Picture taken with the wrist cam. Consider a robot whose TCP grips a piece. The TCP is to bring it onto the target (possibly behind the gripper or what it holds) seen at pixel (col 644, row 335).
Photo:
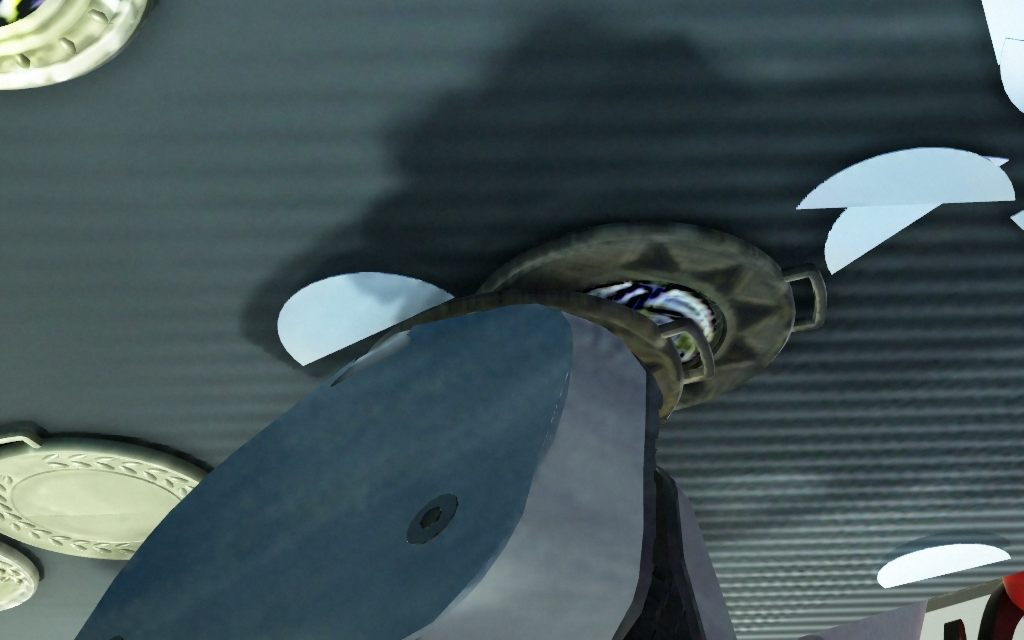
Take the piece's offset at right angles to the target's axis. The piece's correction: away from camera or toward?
Toward the camera.
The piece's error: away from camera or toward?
Away from the camera.
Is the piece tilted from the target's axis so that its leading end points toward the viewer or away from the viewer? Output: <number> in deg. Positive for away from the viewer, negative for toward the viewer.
1
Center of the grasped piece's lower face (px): (533, 382)
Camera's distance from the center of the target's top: 12.7 cm
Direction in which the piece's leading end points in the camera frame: [-0.06, -0.81, 0.59]
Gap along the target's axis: 3 mm
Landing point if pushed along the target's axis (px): (532, 359)
